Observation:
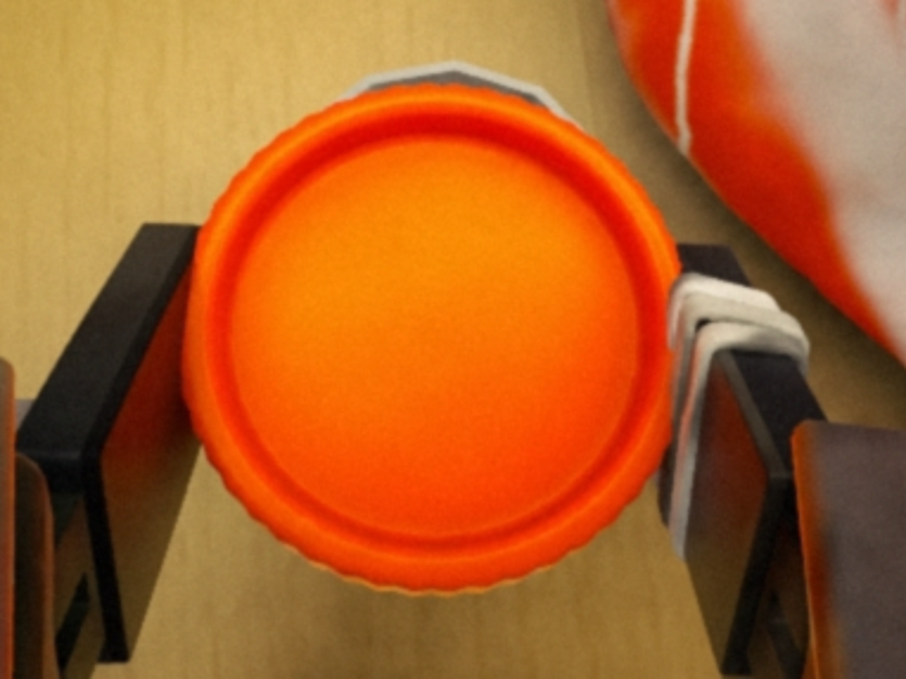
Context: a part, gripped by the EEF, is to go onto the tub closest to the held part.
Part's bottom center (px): (435, 337)
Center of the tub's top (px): (444, 224)
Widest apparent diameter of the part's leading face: 488 px
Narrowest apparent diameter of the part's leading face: 479 px
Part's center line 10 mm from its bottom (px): (437, 314)
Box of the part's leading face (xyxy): [189, 116, 677, 596]
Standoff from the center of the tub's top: 14.3 mm
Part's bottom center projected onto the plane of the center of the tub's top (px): (434, 360)
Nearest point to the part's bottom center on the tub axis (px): (446, 185)
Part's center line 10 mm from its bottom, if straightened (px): (435, 316)
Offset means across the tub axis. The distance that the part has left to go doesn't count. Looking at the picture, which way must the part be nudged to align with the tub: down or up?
Up
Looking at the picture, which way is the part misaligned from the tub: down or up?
Down
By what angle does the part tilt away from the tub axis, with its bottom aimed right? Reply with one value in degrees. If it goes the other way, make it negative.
-1
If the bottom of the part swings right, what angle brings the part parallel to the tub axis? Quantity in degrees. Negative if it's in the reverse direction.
1
